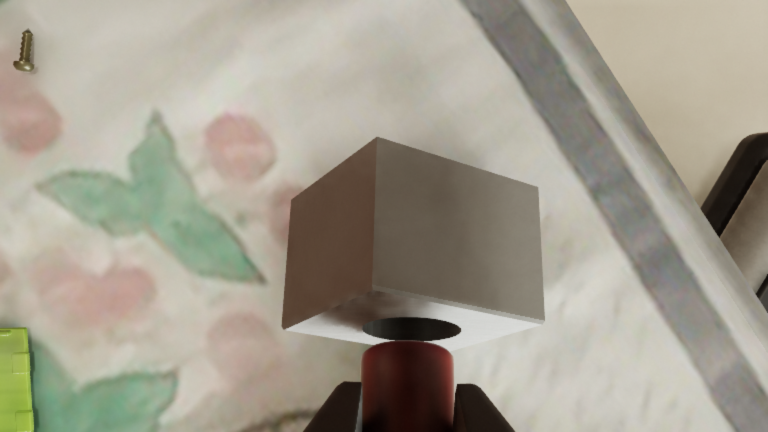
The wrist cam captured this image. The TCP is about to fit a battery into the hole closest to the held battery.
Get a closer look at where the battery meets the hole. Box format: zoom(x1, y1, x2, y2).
zoom(280, 232, 480, 432)
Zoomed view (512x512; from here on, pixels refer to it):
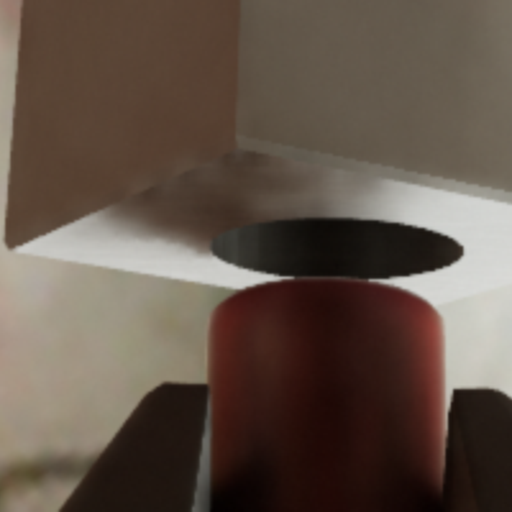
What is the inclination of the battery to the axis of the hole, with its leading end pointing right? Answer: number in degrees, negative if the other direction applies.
0
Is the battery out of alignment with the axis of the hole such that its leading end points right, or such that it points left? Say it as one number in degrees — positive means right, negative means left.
0
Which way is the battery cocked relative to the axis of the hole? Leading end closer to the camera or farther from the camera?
Farther
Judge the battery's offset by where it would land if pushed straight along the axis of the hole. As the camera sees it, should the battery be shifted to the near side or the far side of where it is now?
the far side
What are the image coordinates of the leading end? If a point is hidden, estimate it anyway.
[326, 294]
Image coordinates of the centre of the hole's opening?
[336, 250]
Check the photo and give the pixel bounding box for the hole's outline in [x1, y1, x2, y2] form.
[210, 218, 464, 280]
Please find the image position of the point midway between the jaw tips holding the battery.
[327, 473]
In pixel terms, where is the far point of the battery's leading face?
[325, 329]
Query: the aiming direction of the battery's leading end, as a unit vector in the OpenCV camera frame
[0.02, -0.88, 0.47]
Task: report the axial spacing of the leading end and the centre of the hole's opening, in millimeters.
3 mm
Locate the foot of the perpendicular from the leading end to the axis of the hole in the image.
[335, 299]
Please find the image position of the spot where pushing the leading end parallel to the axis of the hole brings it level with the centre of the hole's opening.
[326, 244]
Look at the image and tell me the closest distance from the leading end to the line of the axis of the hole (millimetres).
2 mm
